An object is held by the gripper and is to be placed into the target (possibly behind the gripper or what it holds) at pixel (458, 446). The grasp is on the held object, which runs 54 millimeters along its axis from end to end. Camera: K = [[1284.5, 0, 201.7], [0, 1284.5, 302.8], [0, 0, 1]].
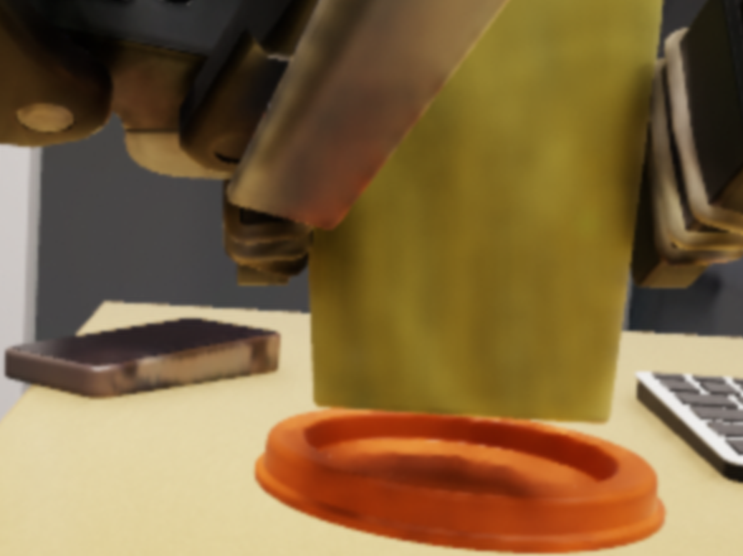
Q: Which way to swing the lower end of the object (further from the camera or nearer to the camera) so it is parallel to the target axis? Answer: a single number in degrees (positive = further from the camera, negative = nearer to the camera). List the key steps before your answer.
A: If it were straight, the object would be seen about 79° from end-on
It's seen about 90° from end-on
Its top leans 90 - 79 = 11° further from the camera, so its lower end points nearer to the camera
Final answer: +11
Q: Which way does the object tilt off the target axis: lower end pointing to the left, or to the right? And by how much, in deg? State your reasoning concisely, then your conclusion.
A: Lower end at [458, 416]
30 mm back along its center line: [468, 178]
If it were straight, that would be at [477, 174]
The difference has a component of 8.5 px to the left
At about 8.22 px/mm, that's 8.5 / 8.22 = 1.0 mm
Its top leans asin(1.0 / 30) = 2° that way, so its lower end points to the right
Final answer: 2° right
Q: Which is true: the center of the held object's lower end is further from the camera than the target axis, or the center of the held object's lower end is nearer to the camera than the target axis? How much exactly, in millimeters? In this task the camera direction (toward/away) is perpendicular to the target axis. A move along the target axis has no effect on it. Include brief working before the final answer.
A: Lower end at [458, 416], target at [458, 446]
Gap along the axis ≈ 5.2 mm
Pushed straight in, it lands at [454, 456]
Its miss has a component of 10.1 px nearer to the camera
Scale that way ≈ 1.75 px/mm
Offset = 10.1 / 1.75 = 5.8 mm
Final answer: 5.8 mm nearer
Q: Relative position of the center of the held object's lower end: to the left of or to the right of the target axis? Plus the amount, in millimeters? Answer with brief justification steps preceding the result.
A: Lower end at [458, 416], target at [458, 446]
Gap along the axis ≈ 5.2 mm
Pushed straight in, it lands at [454, 456]
Its miss has a component of 2.6 px to the left
Scale that way ≈ 8.02 px/mm
Offset = 2.6 / 8.02 = 0.3 mm
Final answer: 0.3 mm left
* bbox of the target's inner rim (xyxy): [309, 413, 616, 487]
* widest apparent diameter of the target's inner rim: 310 px
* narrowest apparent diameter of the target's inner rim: 66 px
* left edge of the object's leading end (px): [313, 407]
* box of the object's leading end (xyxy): [312, 407, 610, 425]
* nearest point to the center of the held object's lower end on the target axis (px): [461, 407]
